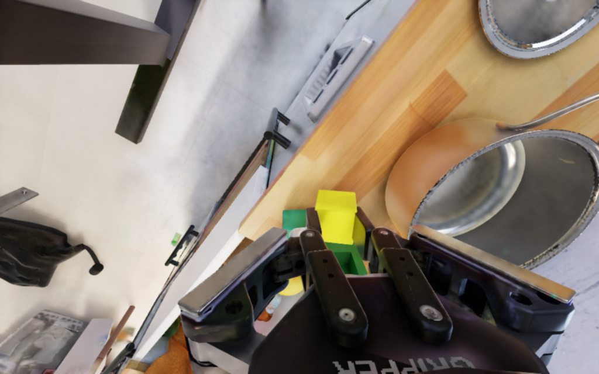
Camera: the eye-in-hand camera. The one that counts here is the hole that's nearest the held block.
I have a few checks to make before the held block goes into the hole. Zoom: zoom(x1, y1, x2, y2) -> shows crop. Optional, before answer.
zoom(260, 170, 390, 300)
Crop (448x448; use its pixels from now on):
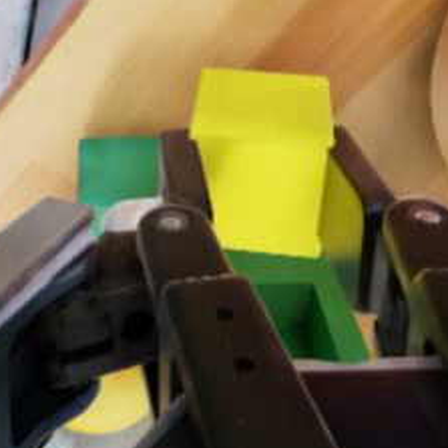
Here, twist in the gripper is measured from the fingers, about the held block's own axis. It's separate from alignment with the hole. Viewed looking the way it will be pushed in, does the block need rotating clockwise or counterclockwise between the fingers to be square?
counterclockwise
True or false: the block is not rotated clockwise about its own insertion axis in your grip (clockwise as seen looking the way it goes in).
False
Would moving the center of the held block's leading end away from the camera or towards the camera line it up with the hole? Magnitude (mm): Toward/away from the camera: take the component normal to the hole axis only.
6.6 mm away
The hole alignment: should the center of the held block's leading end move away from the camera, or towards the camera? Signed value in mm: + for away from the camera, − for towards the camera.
6.6
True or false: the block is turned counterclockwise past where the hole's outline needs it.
False
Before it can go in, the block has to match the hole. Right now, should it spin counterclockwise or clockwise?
counterclockwise
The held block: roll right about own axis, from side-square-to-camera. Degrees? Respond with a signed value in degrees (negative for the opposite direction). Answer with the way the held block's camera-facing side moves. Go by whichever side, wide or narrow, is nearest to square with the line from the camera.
1.1
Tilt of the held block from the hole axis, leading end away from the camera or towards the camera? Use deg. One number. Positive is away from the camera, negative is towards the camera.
0.4
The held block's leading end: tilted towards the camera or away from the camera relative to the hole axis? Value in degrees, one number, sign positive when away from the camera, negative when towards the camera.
0.4
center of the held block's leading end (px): [253, 210]
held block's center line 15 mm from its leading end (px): [258, 157]
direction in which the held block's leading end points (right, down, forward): [0.00, 0.88, 0.47]
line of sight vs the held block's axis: 51.2°
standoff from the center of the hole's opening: 42.3 mm
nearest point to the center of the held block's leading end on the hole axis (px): [287, 197]
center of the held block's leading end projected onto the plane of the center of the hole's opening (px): [239, 339]
